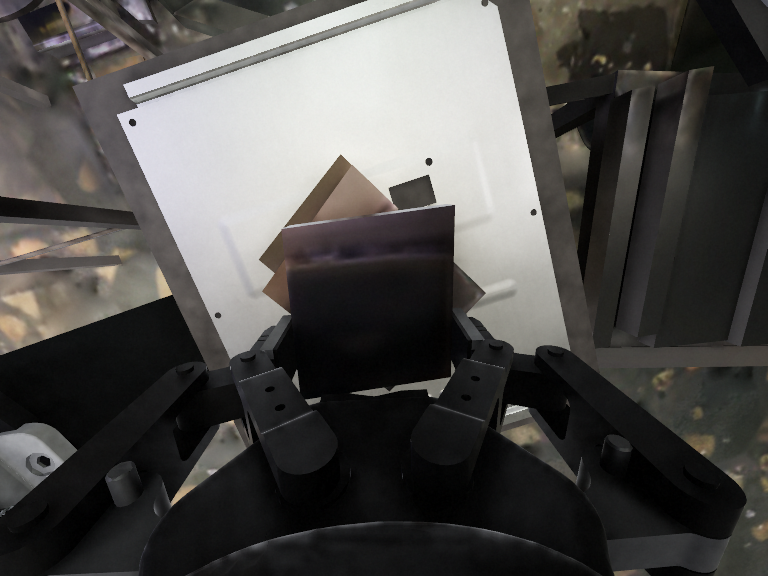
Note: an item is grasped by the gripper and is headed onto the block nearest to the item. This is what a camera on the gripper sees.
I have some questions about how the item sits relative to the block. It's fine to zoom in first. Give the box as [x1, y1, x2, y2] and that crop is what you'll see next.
[170, 70, 610, 510]
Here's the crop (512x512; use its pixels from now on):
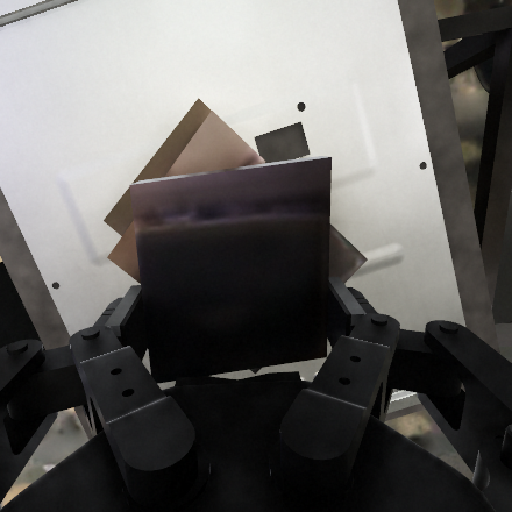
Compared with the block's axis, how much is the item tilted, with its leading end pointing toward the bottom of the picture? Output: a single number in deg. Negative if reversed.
-5
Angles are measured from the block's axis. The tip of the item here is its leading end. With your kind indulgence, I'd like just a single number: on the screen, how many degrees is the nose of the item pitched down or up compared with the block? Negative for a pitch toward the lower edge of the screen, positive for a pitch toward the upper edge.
+5°
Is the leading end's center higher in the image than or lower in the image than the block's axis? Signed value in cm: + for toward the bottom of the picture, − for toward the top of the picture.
+0.48
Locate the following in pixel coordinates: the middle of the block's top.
[235, 253]
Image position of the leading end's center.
[234, 266]
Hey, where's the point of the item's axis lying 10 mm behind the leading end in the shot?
[234, 275]
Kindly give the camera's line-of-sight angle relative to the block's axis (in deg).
12
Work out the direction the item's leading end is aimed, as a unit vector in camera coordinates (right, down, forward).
[-0.04, -0.29, 0.96]
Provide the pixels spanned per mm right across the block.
2.3
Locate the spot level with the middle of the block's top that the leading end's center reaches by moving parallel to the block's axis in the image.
[234, 264]
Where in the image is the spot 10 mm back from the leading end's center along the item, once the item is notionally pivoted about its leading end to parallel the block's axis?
[234, 272]
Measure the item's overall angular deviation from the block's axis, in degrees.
5
